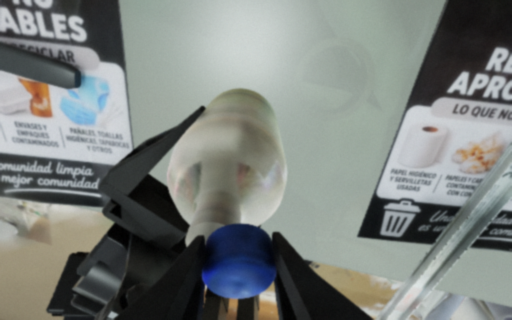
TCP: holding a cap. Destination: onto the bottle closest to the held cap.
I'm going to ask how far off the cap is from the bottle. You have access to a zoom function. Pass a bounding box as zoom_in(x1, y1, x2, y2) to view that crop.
zoom_in(130, 120, 330, 320)
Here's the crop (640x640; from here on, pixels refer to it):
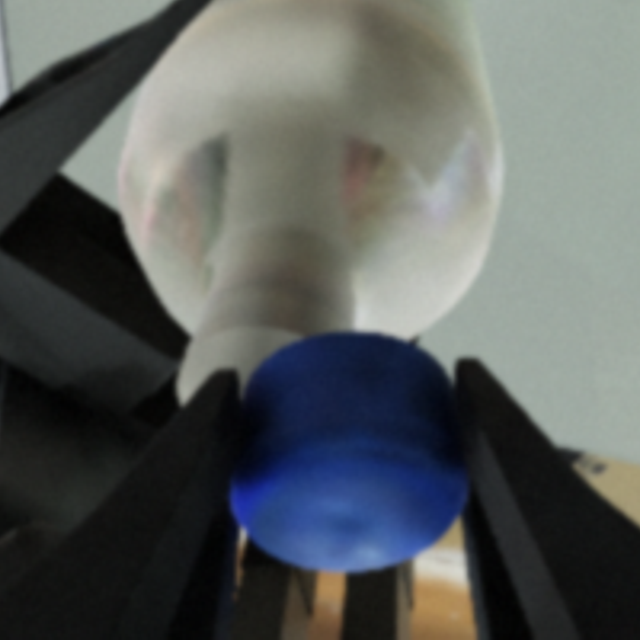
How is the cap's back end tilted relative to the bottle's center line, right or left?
right
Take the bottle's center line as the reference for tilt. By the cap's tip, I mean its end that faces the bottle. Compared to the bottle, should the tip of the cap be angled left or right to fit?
Right.
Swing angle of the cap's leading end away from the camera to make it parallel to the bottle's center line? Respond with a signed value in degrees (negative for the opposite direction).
5.4
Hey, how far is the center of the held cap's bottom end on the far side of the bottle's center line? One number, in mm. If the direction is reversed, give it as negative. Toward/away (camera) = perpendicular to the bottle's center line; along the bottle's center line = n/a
-5.2
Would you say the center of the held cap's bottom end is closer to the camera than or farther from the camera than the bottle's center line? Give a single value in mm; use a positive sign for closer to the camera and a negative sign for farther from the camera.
5.2
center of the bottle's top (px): [263, 394]
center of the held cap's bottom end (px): [349, 405]
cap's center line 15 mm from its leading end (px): [350, 511]
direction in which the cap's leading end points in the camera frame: [-0.07, -0.53, 0.85]
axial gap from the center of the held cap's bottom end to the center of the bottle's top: 4.8 mm
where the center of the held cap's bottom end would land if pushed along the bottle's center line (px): [352, 380]
